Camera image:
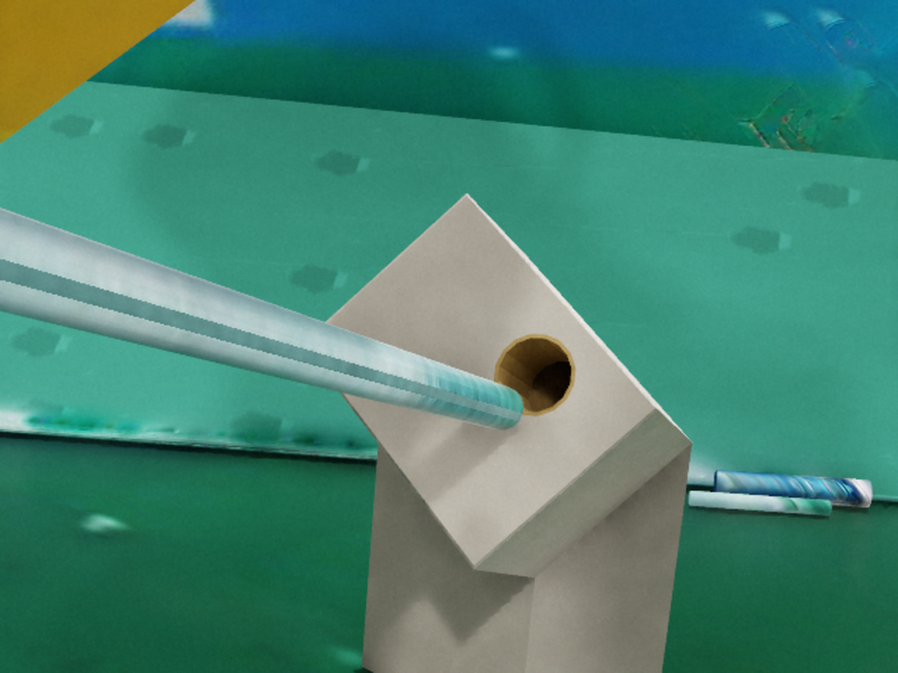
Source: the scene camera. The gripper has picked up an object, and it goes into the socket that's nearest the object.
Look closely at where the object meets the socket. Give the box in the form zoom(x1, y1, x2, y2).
zoom(380, 200, 660, 480)
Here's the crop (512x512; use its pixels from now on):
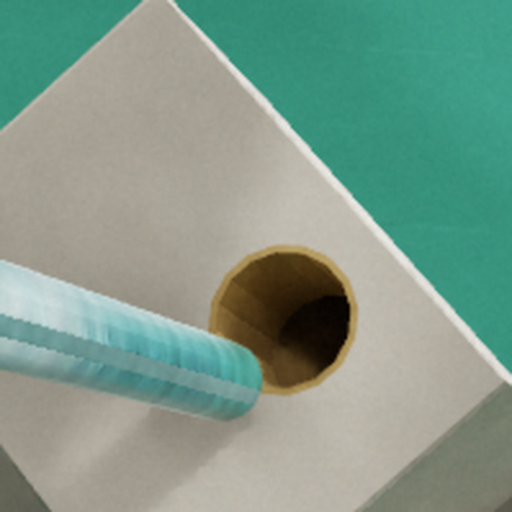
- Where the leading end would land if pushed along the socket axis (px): [235, 387]

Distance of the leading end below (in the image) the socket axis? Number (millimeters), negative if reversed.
6.2
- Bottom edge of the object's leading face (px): [225, 422]

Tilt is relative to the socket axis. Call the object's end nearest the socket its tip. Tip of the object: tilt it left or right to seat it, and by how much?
Left by 1.5°

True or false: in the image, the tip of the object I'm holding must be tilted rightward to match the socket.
False
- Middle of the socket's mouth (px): [282, 319]
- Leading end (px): [224, 381]
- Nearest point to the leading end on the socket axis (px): [271, 311]
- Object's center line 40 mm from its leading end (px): [59, 332]
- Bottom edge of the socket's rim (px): [283, 389]
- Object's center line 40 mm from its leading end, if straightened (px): [72, 294]
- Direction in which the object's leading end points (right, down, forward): [0.35, 0.15, 0.93]
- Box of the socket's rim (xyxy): [216, 252, 350, 387]

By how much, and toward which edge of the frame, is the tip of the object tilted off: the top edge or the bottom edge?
4.1° toward the top edge
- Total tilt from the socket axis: 4.4°
